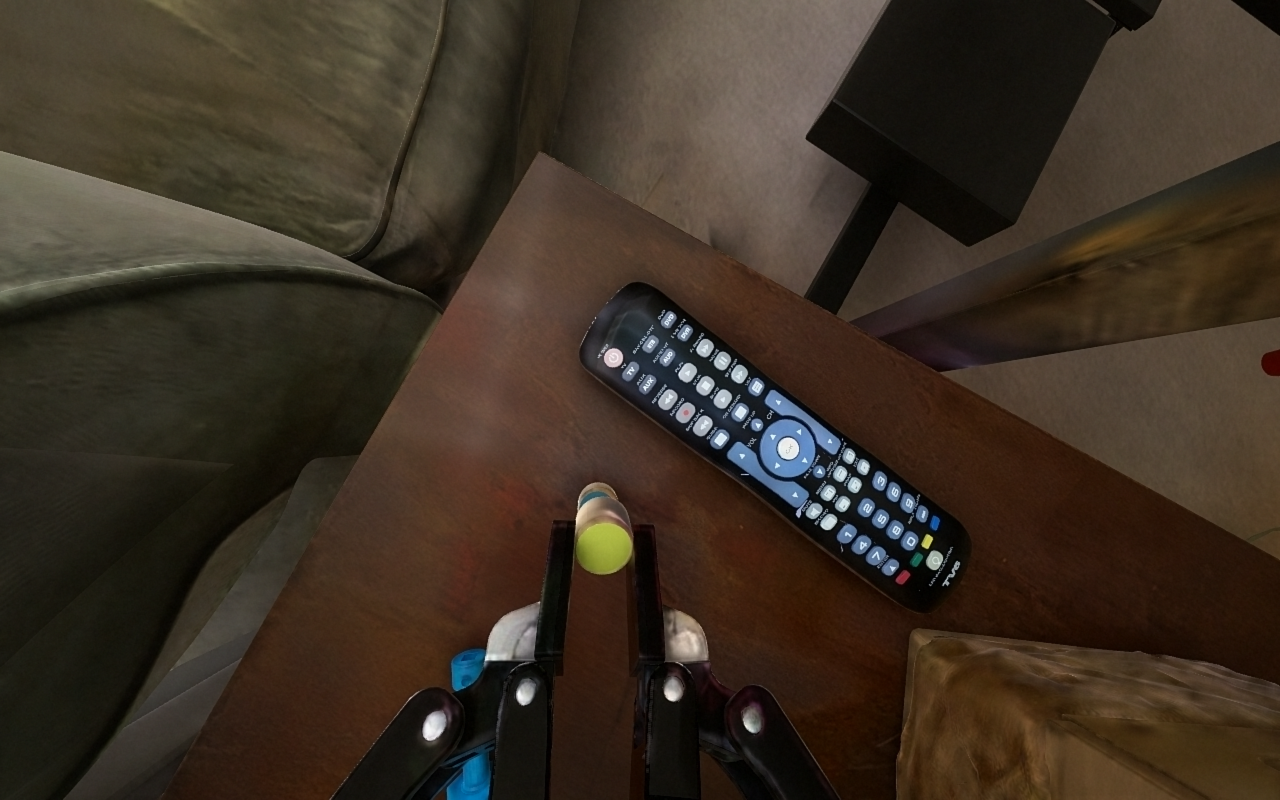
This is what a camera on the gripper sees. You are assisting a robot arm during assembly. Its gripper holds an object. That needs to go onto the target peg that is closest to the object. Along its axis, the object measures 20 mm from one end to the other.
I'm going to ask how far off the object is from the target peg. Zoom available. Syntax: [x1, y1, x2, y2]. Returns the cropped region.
[530, 470, 660, 600]
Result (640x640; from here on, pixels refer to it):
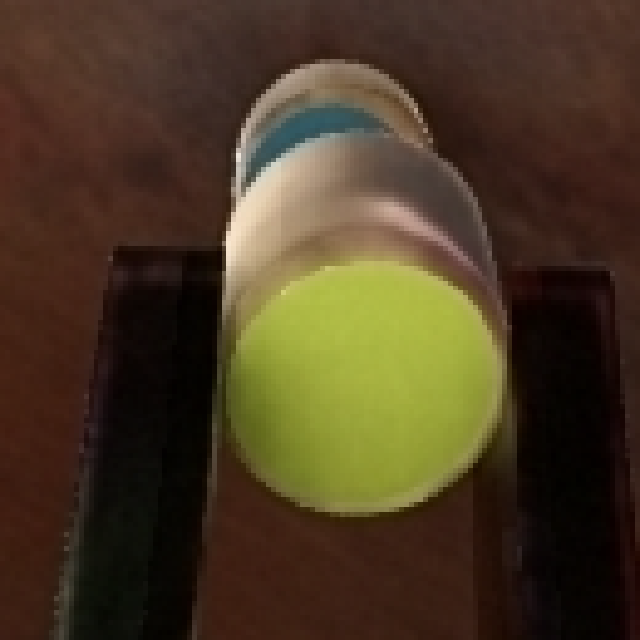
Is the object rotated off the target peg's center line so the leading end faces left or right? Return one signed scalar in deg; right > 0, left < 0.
0.6
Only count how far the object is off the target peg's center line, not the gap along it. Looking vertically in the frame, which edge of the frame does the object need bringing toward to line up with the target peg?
The bottom edge
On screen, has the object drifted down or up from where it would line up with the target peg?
Up
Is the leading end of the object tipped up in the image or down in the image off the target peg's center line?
up
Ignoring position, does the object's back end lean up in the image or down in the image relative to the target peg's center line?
down
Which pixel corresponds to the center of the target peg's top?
[339, 191]
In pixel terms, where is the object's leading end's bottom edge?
[355, 377]
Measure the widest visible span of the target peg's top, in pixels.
215
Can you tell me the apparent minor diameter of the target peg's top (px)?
206
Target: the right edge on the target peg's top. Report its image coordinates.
[444, 189]
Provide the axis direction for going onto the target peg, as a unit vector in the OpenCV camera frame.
[-0.13, 0.08, 0.99]
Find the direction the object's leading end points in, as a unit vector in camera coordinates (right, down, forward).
[-0.12, -0.11, 0.99]
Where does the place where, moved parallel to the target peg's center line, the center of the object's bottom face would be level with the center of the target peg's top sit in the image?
[341, 170]
